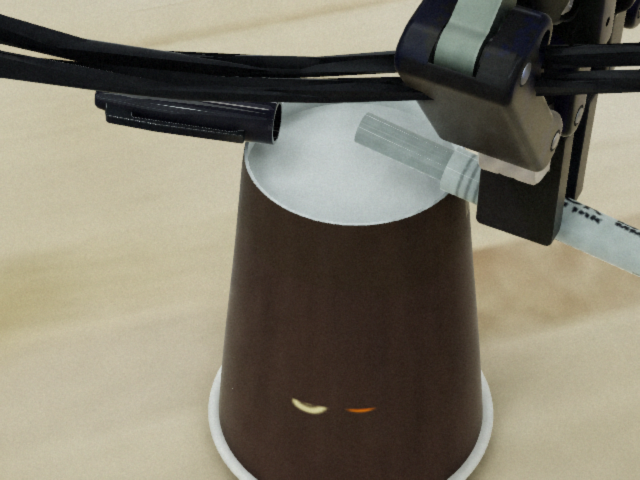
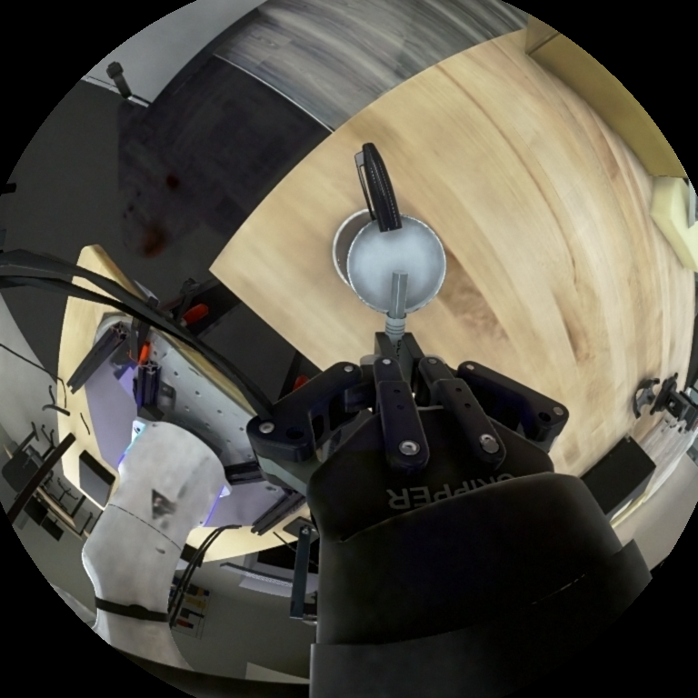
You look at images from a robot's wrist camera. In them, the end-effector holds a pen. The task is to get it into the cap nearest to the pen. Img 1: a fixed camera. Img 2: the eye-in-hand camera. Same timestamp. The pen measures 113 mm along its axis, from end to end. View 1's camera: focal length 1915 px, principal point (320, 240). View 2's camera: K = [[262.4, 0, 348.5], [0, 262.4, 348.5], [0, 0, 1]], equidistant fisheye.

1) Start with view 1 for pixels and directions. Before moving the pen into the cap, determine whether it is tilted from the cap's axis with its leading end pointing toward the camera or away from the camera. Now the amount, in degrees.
Away, 6.6 deg
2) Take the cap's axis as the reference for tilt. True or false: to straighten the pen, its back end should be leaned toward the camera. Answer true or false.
false
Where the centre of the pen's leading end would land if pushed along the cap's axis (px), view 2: (390, 230)
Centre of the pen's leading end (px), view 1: (362, 127)
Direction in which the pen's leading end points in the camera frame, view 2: [0.00, -0.83, -0.55]
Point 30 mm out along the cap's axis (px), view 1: (385, 138)
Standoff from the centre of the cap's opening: 23.6 mm
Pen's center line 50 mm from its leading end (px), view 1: (530, 203)
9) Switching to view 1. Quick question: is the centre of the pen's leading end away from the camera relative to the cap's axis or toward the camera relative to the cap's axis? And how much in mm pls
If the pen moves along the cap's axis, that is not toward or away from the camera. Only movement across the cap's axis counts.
Toward, 2.7 mm
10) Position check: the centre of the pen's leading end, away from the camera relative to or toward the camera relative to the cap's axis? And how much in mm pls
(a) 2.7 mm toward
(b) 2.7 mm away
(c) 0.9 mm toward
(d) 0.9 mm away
a
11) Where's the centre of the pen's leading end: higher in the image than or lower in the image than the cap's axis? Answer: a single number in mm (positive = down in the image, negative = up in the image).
-1.9
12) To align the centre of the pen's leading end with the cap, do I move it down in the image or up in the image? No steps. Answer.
Down
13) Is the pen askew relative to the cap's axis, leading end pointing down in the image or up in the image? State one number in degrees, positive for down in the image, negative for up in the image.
-15.5
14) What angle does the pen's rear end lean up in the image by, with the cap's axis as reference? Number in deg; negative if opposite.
-15.5
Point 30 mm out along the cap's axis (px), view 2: (403, 281)
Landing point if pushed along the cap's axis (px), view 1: (276, 114)
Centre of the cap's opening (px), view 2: (391, 230)
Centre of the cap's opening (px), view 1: (277, 122)
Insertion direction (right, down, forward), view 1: [-0.98, -0.15, 0.14]
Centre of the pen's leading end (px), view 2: (400, 272)
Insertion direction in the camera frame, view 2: [-0.26, -0.87, -0.43]
